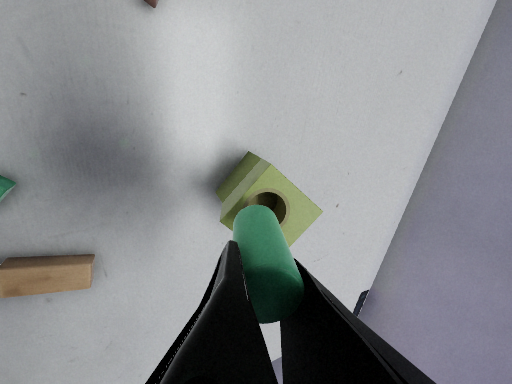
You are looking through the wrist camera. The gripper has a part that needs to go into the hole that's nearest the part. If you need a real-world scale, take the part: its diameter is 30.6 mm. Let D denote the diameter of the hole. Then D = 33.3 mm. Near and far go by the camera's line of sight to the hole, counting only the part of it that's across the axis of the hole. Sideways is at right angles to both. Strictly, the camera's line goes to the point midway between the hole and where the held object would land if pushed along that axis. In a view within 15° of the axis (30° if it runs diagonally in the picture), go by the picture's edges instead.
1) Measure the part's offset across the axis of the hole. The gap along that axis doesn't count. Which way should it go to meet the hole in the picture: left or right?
Right
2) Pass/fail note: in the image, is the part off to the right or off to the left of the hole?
Off to the left
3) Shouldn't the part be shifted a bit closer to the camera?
No
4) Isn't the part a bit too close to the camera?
Yes
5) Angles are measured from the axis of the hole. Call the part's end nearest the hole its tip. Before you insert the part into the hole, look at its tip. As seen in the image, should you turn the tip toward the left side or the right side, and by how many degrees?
The left side, 3.2 degrees
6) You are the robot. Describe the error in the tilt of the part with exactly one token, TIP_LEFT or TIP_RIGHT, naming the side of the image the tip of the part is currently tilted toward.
TIP_RIGHT
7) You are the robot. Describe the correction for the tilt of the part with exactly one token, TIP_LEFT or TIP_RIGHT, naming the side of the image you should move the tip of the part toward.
TIP_LEFT
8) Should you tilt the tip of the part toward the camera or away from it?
away
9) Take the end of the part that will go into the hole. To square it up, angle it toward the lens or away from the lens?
Away from the lens
